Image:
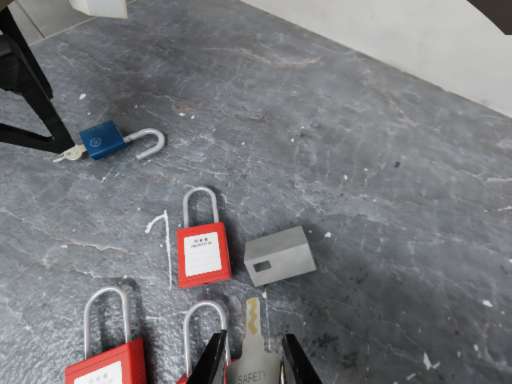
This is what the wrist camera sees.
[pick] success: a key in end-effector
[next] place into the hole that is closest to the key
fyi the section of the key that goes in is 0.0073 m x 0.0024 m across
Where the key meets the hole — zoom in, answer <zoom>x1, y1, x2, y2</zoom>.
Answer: <zoom>200, 220, 340, 360</zoom>
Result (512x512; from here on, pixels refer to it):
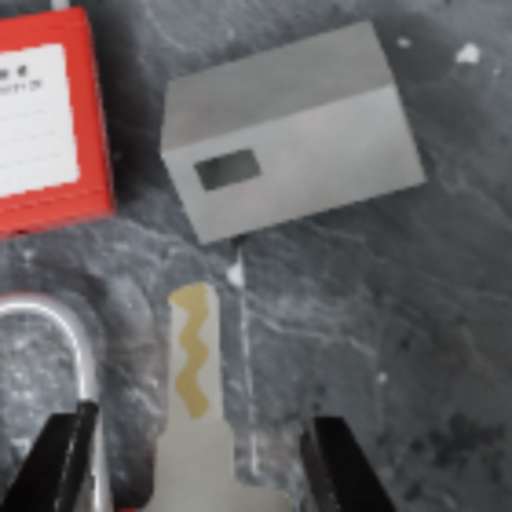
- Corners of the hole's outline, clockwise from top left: (192, 163), (251, 146), (263, 175), (205, 192)
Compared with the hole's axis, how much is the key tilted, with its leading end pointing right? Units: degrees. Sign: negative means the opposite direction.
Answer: -2
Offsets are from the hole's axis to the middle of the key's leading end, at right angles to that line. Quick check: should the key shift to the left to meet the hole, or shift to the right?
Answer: It should shift to the right.
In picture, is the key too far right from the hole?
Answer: No
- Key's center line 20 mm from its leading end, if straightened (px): (188, 412)
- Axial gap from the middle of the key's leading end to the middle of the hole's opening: 31 mm
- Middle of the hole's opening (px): (227, 169)
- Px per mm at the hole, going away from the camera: 4.3
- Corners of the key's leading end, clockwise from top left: (169, 288), (212, 277), (216, 289), (174, 300)
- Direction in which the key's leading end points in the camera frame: [-0.01, -0.32, 0.95]
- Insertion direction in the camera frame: [0.01, -0.31, 0.95]
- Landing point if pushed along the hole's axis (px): (197, 161)
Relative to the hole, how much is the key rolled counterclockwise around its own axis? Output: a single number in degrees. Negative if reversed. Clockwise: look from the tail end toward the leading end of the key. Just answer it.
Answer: -2
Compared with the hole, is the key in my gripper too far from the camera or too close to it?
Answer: It's too close to the camera.
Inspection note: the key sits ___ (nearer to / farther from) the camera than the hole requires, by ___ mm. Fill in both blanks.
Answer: Nearer to, 2 mm
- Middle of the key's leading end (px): (193, 289)
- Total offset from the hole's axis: 6 mm
